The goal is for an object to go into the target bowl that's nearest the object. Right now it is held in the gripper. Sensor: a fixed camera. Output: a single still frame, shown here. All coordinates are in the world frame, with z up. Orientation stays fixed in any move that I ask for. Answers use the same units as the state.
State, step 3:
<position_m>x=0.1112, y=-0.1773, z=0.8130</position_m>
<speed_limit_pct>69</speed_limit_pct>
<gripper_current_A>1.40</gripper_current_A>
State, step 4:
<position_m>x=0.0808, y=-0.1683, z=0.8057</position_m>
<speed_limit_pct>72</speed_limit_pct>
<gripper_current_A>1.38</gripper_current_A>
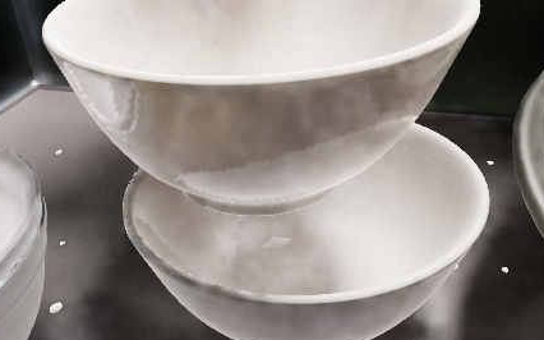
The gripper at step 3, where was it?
x=0.1112, y=-0.1773, z=0.8130
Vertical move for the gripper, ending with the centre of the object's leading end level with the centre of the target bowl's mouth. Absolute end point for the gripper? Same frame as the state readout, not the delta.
x=0.0808, y=-0.1683, z=0.8030
